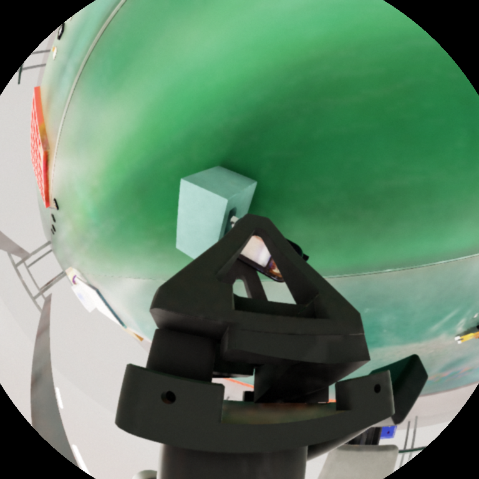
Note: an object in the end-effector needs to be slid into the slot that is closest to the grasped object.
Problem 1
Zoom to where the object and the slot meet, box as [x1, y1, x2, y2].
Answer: [190, 160, 290, 260]
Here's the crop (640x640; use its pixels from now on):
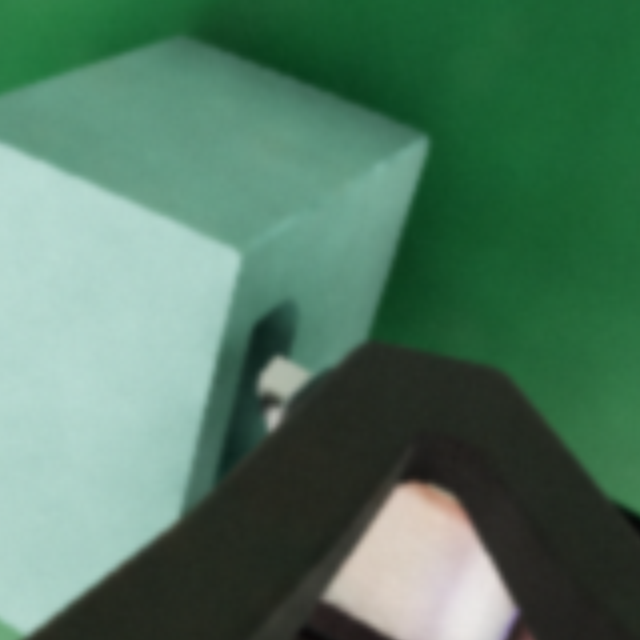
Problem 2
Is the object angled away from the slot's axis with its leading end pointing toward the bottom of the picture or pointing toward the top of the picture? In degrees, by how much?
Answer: up, 1°
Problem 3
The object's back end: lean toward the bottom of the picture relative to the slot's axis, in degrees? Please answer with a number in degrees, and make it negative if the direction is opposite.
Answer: 1
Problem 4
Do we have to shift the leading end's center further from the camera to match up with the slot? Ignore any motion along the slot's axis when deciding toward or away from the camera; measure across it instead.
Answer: yes
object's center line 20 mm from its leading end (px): (418, 553)
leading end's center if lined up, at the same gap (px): (262, 467)
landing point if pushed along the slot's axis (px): (229, 449)
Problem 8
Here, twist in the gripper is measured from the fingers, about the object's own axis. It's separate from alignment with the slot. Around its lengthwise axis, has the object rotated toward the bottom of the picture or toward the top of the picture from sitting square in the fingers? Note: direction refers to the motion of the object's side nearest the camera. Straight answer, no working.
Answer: down
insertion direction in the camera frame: [-0.86, -0.46, 0.22]
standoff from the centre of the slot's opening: 3 mm
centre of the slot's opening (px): (241, 456)
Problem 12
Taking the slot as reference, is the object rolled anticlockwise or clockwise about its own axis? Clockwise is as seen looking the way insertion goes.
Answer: anticlockwise
